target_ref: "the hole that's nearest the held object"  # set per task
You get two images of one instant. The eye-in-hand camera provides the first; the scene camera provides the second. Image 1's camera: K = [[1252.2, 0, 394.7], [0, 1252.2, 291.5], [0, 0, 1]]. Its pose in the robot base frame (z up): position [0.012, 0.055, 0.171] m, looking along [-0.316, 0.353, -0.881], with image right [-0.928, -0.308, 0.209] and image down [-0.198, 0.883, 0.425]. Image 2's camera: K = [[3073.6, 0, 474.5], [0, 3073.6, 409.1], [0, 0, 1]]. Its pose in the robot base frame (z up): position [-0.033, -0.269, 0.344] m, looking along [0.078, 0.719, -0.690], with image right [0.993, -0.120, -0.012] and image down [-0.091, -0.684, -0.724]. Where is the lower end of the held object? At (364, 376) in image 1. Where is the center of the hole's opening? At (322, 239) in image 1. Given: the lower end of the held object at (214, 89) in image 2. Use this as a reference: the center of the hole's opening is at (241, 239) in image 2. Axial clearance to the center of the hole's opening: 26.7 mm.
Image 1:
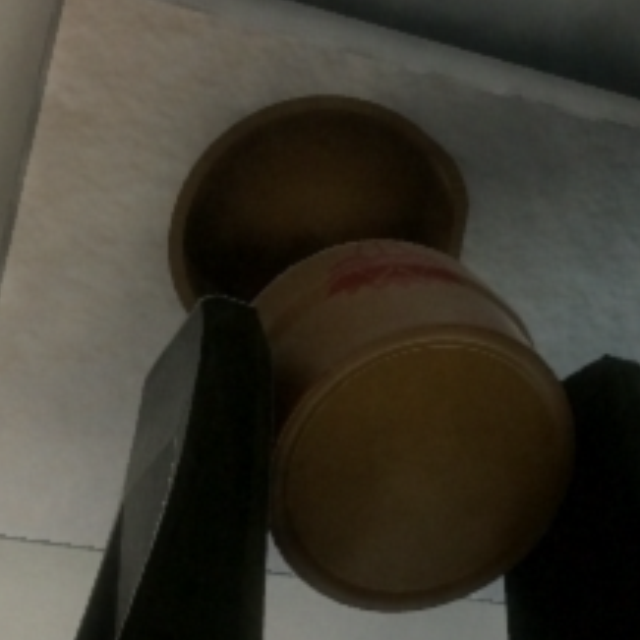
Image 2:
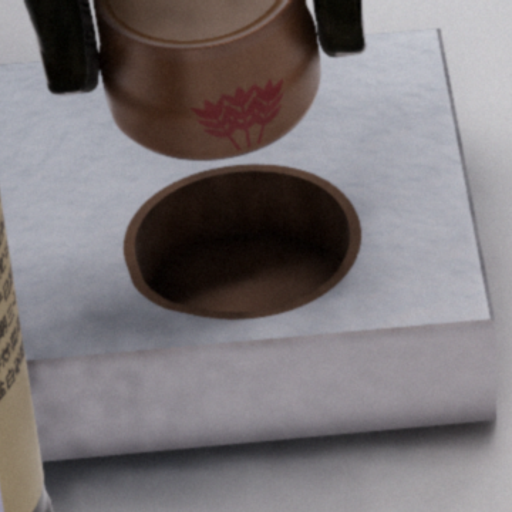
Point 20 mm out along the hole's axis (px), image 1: (349, 307)
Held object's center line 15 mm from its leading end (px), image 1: (404, 440)
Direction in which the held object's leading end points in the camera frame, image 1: [-0.29, -0.37, 0.88]
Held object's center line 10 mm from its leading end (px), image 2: (206, 41)
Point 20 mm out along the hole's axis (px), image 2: (232, 142)
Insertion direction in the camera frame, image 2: [0.01, 0.72, 0.69]
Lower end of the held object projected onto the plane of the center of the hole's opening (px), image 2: (226, 221)
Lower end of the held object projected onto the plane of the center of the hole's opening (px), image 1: (326, 277)

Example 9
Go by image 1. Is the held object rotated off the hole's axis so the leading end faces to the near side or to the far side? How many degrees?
Far side, 1°

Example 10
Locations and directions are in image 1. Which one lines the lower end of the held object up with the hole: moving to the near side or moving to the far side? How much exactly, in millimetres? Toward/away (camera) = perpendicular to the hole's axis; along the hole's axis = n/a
Near side, 5.3 mm

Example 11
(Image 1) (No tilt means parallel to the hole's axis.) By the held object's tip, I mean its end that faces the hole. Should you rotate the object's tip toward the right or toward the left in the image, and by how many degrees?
Toward the right, 5°

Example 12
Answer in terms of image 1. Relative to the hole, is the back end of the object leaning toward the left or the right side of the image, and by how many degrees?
Toward the right side, 5 degrees
